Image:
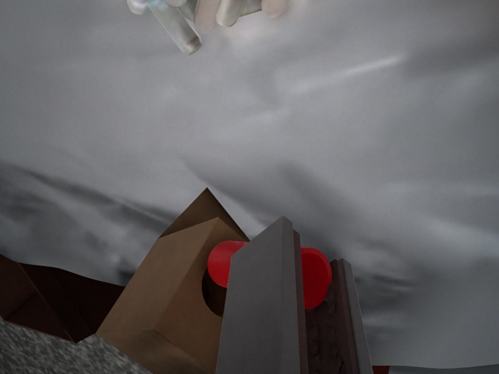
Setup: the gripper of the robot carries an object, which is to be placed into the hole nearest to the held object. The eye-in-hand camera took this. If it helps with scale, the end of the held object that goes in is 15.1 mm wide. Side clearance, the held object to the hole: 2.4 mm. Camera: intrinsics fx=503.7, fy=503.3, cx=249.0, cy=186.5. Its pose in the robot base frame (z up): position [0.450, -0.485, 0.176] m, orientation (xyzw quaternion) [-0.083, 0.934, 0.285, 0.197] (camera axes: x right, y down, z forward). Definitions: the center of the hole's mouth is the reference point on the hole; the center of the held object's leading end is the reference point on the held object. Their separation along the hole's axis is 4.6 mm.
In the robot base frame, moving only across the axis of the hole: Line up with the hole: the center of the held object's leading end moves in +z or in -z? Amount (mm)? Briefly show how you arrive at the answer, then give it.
Move down in the image ≈ 7.6 mm, along [-0.48, 0.70, 0.53]
Move away from the camera ≈ 1.6 mm, along [-0.49, 0.28, -0.82]
z: 7.6 × 0.53 + 1.6 × -0.82 = 2.7 mm
Final answer: +z, 2.7 mm
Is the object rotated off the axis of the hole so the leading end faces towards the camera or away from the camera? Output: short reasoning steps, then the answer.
If it were straight, the object would be seen about 36° from end-on
It's seen about 28° from end-on
Its rear end leans 36 - 28 = 8° towards the camera, so its leading end points away from the camera
Final answer: away
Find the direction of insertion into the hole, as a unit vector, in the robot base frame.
[0.73, 0.66, -0.21]
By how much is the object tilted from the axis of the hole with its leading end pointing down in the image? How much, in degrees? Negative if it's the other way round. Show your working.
Leading end at [227, 263]
30 mm back along its center line: [277, 272]
If it were straight, that would be at [287, 249]
The difference has a component of 20.6 px down in the image
At about 3.64 px/mm, that's 20.6 / 3.64 = 5.7 mm
Its rear end leans asin(5.7 / 30) = 11° that way, so its leading end points up in the image
Final answer: -11
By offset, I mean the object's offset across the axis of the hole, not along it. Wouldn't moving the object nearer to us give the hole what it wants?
No
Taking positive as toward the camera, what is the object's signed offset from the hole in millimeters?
+1.6 mm
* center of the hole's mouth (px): [227, 287]
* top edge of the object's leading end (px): [224, 240]
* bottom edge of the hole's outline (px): [232, 317]
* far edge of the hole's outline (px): [250, 282]
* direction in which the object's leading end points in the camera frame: [-0.50, 0.05, 0.86]
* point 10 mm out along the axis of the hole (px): [245, 284]
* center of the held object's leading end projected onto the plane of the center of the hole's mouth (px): [219, 265]
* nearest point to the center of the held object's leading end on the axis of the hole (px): [235, 285]
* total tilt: 14°
